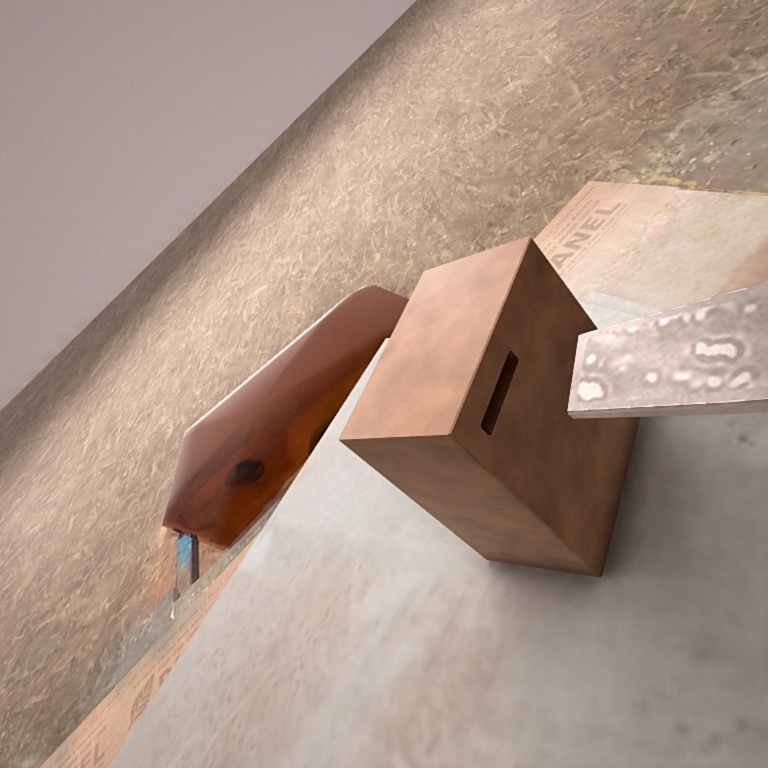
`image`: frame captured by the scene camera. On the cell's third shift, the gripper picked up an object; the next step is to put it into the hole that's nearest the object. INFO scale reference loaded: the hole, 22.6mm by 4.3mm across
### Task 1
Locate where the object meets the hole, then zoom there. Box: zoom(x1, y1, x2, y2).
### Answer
zoom(388, 250, 768, 630)
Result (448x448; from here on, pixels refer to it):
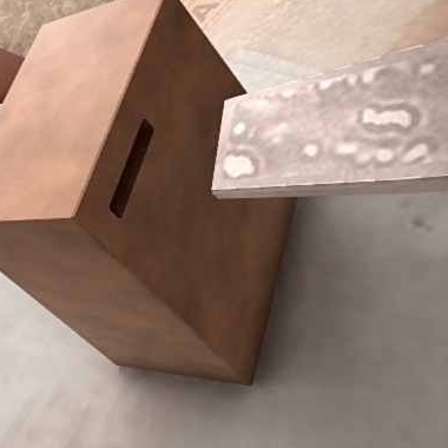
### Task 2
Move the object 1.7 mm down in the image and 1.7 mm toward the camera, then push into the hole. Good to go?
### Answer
Not yet. Tilt the object's tail end 2° down in the image, pivoting on its leading end. Roll it 10° clockwise, as seen from its tail end. Then make that move, and guide it straight in.
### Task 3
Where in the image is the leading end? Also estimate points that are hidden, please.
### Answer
(222, 147)
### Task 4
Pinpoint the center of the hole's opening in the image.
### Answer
(132, 167)
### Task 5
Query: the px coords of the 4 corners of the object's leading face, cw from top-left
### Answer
(224, 97), (233, 105), (220, 200), (210, 193)
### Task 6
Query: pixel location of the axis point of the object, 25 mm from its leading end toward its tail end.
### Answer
(368, 123)
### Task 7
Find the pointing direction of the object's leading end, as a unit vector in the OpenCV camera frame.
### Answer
[-0.67, 0.14, 0.73]
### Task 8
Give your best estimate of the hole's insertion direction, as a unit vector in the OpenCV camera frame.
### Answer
[-0.66, 0.10, 0.74]
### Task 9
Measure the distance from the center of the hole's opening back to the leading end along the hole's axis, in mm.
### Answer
19.1 mm
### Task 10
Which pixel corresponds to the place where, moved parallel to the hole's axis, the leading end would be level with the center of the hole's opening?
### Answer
(136, 158)
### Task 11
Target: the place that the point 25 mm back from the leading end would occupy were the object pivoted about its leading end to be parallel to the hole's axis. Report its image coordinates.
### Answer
(368, 130)
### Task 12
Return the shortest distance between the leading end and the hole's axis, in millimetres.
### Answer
2.4 mm
